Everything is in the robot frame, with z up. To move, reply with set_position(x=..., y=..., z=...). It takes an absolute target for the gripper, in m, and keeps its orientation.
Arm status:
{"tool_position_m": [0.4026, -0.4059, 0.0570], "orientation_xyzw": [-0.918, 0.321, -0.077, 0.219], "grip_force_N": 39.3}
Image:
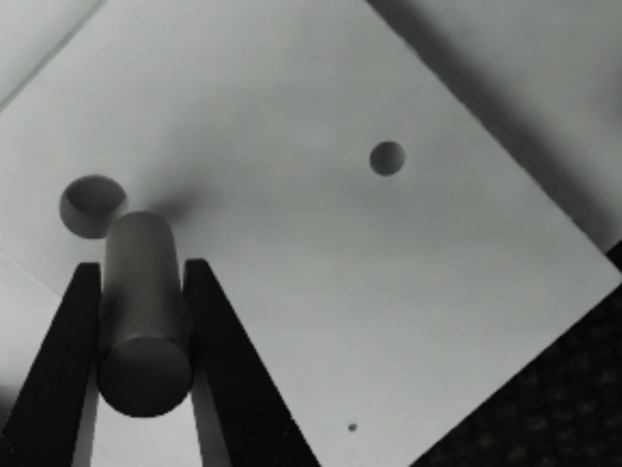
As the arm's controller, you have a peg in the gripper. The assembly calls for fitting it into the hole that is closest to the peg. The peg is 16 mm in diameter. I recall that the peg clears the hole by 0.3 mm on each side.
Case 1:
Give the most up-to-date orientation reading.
[-0.918, 0.321, -0.077, 0.219]
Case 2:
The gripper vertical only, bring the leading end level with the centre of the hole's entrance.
set_position(x=0.4026, y=-0.4059, z=0.0483)
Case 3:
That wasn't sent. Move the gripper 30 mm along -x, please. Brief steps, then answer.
Now at [0.4026, -0.4059, 0.0570]
Move by [-0.0300, 0.0000, 0.0000]
x: 0.4026 - 0.0300 = 0.3726
y: -0.4059 + 0.0000 = -0.4059
z: 0.0570 + 0.0000 = 0.0570
Final answer: set_position(x=0.3726, y=-0.4059, z=0.0570)
